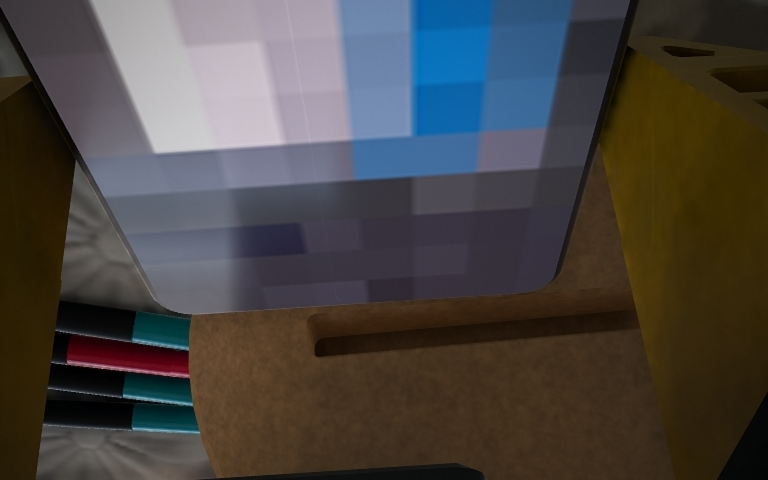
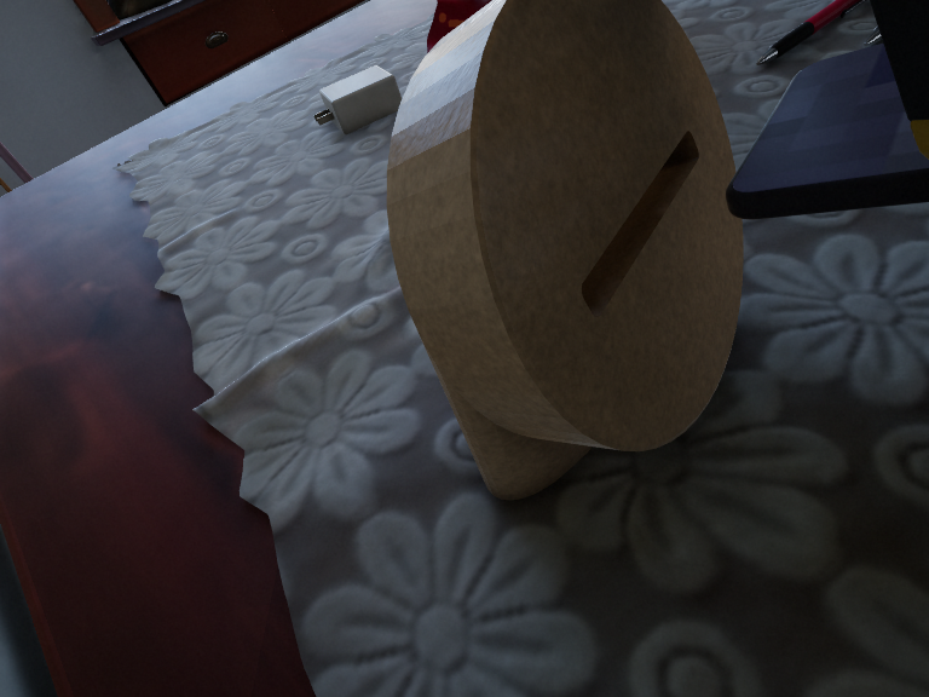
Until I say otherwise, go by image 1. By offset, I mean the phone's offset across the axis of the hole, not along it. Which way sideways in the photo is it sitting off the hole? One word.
left
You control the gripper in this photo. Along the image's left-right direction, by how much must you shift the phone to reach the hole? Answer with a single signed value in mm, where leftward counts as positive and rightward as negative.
-26.9 mm
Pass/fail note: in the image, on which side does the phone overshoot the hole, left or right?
Left
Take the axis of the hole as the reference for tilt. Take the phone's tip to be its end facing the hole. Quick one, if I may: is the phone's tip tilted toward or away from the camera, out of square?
Toward
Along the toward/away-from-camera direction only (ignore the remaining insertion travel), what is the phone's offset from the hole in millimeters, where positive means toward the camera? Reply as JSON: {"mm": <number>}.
{"mm": 3.8}
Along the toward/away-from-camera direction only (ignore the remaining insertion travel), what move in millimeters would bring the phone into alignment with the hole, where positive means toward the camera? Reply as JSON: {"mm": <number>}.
{"mm": -3.8}
